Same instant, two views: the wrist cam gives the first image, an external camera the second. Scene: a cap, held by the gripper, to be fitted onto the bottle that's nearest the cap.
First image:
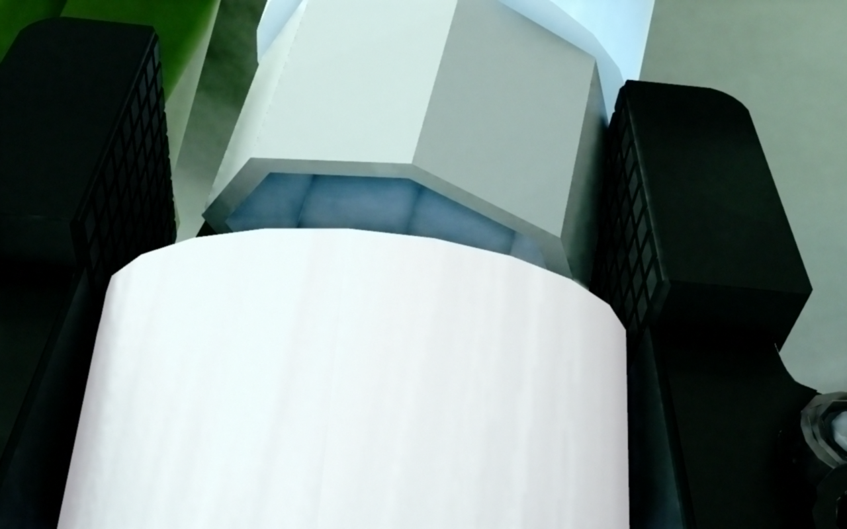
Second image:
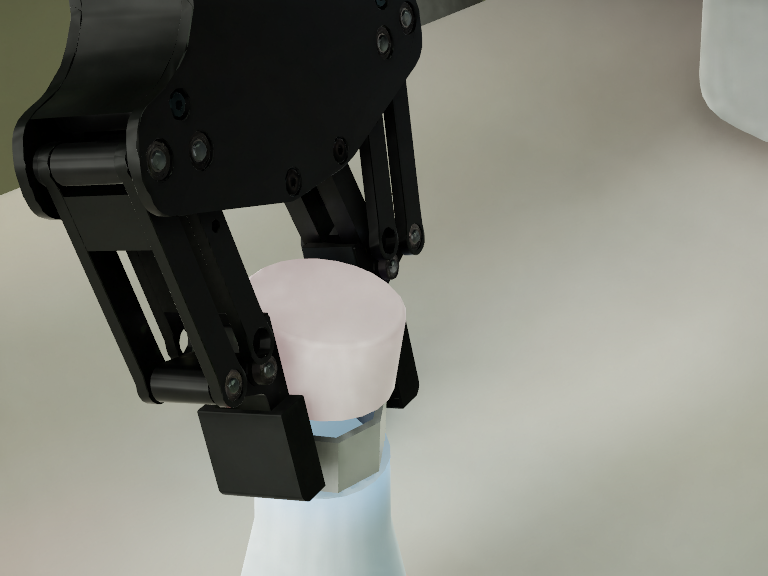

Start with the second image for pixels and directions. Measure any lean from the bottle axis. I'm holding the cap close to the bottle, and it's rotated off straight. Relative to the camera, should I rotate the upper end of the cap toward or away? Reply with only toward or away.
toward
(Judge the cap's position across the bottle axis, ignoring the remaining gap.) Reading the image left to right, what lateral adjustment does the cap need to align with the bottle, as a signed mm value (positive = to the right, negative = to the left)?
+1.5 mm
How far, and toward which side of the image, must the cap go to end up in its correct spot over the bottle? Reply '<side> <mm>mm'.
right 1.5mm
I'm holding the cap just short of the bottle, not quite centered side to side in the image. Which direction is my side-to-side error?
Leftward.
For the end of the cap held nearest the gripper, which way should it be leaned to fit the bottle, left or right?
left
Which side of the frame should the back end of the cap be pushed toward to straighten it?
Left
